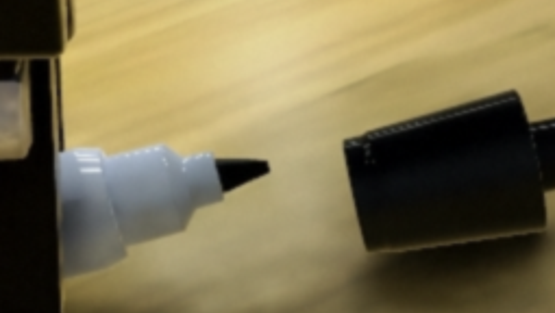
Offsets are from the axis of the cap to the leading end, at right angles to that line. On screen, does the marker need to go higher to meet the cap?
No
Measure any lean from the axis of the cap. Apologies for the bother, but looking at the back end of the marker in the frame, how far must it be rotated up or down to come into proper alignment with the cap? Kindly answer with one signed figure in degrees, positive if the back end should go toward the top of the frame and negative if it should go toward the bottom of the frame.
+2°
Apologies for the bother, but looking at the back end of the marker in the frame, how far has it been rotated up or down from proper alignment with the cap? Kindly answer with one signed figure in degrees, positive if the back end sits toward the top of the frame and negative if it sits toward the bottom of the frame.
-2°
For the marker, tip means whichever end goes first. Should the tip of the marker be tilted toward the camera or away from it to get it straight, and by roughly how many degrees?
Toward the camera, 4°
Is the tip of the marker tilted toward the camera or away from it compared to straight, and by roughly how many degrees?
Away from the camera, 4°
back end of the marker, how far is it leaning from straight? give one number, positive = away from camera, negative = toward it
-4°
